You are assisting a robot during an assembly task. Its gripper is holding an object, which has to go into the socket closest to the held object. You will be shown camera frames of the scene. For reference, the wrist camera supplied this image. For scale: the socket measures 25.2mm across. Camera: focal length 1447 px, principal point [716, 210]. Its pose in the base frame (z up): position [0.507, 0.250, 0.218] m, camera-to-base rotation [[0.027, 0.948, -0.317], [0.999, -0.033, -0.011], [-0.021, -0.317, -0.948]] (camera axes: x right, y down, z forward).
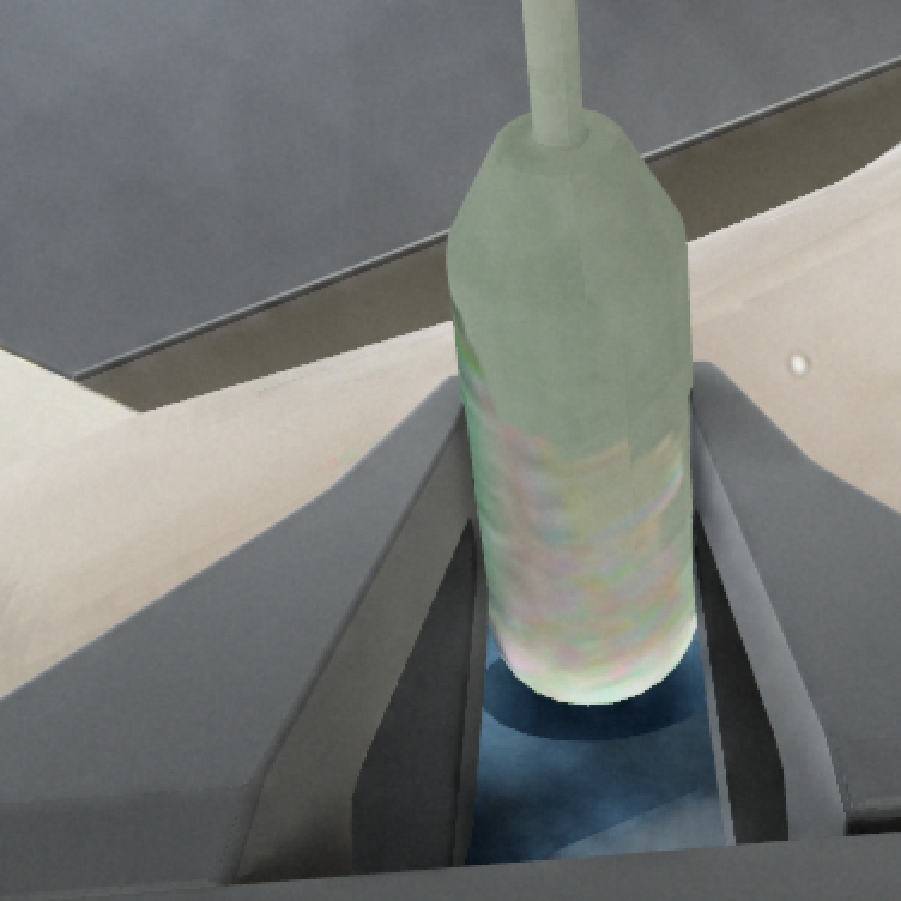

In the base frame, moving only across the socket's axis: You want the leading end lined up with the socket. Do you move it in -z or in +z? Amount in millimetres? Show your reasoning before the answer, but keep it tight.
Move right ≈ 0.3 mm, along [-0.05, 0.99, -0.10]
Move away from the camera ≈ 0.1 mm, along [-0.46, -0.11, -0.88]
z: 0.3 × -0.1 + 0.1 × -0.88 = -0.1 mm
Answer: -z, 0.1 mm
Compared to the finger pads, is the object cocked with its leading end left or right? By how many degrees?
0 deg
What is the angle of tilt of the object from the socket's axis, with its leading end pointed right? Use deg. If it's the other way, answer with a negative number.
1
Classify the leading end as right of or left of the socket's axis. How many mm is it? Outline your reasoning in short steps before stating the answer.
Leading end at [596, 623], socket at [601, 678]
Gap along the axis ≈ 6.1 mm
Pushed straight in, it lands at [598, 679]
Its miss has a component of 2.7 px left
Scale that way ≈ 9.69 px/mm
Offset = 2.7 / 9.69 = 0.3 mm
Answer: Left, 0.3 mm
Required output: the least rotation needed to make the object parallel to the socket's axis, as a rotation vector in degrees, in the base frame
[1, -27, 2]
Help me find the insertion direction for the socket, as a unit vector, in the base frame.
[0.89, 0.00, -0.46]
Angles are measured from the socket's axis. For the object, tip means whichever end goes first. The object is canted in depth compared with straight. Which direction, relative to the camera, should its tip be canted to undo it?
Toward the camera
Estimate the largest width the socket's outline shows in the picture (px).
247 px
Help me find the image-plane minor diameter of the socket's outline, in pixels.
115 px
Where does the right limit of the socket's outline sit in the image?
[723, 668]
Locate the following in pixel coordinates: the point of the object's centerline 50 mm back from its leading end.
[566, 233]
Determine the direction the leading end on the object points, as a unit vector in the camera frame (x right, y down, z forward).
[0.00, 0.81, 0.58]
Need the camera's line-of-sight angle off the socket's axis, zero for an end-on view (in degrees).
63 deg
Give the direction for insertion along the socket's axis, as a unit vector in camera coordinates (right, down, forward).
[0.03, 0.99, 0.16]
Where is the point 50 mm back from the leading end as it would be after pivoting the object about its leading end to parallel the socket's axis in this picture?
[572, 140]
